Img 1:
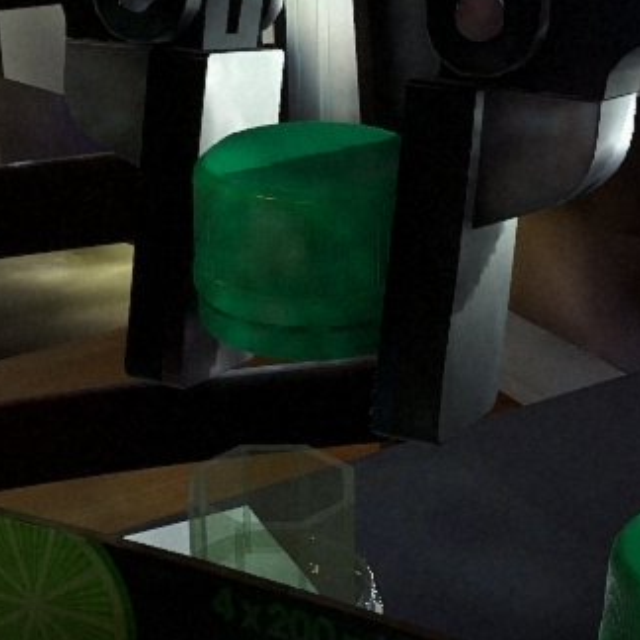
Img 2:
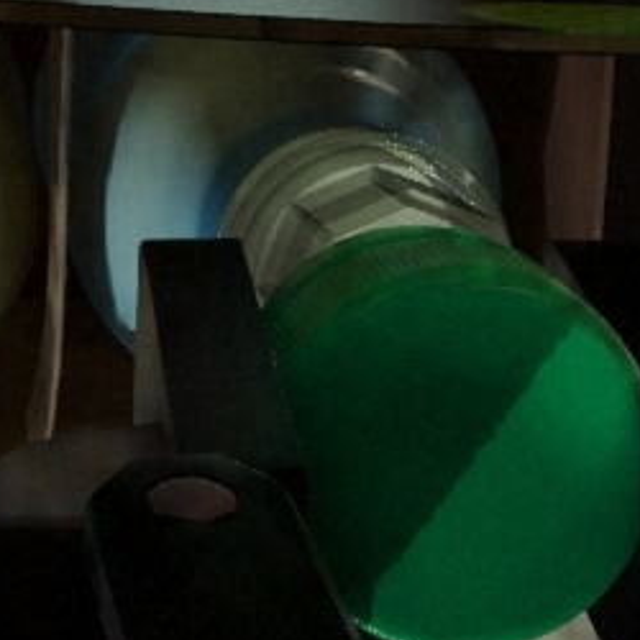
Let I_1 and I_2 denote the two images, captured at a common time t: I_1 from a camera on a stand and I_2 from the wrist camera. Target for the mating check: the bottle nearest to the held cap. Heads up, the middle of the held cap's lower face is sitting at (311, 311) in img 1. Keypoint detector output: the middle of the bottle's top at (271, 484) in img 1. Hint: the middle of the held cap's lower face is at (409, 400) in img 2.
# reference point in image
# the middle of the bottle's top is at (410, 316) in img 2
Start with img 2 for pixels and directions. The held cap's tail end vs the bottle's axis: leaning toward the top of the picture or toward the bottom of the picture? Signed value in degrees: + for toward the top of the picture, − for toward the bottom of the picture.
1
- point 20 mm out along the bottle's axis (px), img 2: (467, 370)
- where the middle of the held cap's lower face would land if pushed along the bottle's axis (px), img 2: (352, 336)
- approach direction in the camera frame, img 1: [0.04, 0.91, 0.40]
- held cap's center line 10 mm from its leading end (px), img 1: (310, 228)
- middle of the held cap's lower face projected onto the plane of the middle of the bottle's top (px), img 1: (313, 486)
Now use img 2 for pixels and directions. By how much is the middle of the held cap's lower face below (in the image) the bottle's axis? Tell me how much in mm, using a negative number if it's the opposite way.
1.6
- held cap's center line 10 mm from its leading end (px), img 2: (438, 433)
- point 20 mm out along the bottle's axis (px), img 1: (268, 330)
